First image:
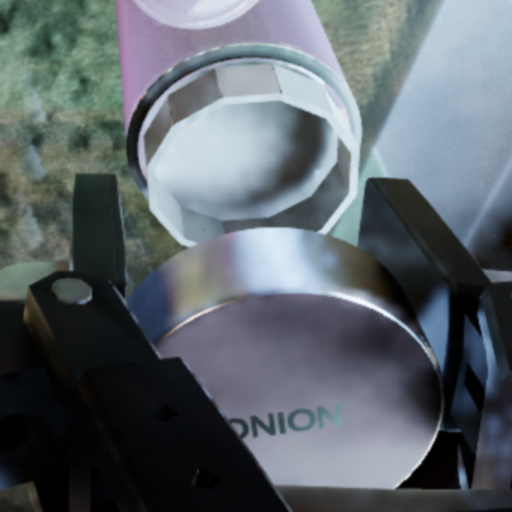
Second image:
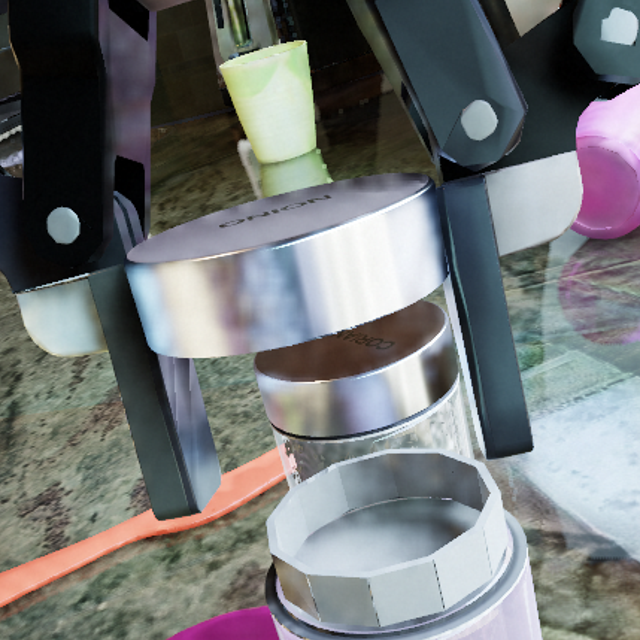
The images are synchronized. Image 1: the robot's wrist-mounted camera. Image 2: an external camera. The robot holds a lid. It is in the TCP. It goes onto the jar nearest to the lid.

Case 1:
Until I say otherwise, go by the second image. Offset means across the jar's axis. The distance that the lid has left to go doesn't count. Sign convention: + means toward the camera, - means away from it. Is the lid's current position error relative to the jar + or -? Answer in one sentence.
The error is +.

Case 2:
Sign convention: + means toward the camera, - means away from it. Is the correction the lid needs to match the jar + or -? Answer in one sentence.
The correction is -.

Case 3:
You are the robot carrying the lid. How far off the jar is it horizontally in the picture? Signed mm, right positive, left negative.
-4.4 mm

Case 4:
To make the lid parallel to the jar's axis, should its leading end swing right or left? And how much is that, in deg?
Right, 1°

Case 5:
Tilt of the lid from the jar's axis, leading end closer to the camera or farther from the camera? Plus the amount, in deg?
Closer, 6°

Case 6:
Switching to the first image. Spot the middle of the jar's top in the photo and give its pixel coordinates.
x=252, y=181

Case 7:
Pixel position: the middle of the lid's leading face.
x=261, y=350

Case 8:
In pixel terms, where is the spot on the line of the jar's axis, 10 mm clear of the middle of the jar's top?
x=261, y=220

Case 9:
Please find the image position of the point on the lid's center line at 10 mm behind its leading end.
x=276, y=405

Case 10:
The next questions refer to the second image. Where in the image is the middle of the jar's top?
x=378, y=507

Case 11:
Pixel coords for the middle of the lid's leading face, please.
x=296, y=303

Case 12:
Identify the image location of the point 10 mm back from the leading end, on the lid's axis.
x=279, y=233

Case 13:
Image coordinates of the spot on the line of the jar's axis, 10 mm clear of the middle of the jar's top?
x=365, y=452

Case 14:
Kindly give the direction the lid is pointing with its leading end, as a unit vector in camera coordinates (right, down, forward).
[0.24, 0.89, 0.39]

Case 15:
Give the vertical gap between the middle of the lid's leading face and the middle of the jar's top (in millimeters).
36.2 mm

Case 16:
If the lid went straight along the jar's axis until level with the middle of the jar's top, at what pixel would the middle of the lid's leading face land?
x=352, y=516

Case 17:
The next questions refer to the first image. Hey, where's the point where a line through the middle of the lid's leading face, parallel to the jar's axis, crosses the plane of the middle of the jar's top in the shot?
x=227, y=185
